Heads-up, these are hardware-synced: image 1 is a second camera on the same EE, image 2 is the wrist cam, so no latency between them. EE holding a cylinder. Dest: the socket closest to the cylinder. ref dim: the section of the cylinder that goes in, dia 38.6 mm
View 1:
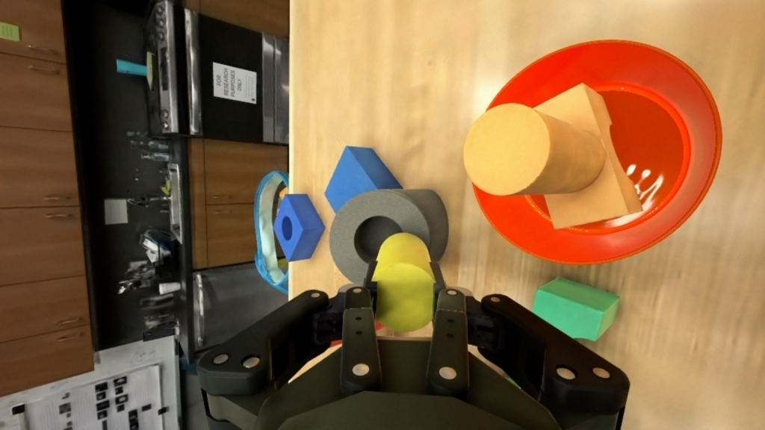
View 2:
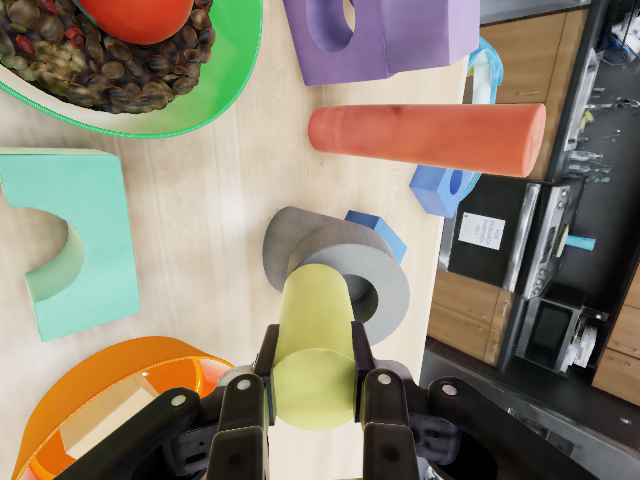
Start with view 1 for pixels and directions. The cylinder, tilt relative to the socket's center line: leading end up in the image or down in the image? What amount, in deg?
Up, 3°

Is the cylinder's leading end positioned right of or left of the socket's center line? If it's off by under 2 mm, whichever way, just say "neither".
Right

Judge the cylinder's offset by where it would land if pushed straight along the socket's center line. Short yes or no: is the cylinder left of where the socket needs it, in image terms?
No

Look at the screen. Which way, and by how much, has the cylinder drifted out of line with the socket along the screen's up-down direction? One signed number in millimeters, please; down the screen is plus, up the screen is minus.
+11 mm

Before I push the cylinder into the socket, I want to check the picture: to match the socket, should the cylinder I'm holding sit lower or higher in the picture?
higher
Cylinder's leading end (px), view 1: (403, 257)
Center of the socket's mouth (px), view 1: (379, 241)
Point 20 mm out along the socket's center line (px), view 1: (377, 246)
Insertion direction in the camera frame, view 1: [0.07, -0.10, 0.99]
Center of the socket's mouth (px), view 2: (346, 302)
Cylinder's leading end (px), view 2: (315, 293)
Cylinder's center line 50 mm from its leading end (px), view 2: (315, 348)
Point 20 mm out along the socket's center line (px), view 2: (350, 322)
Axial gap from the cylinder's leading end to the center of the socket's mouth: 6 mm
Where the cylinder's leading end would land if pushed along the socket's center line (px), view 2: (315, 288)
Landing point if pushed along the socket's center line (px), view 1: (403, 255)
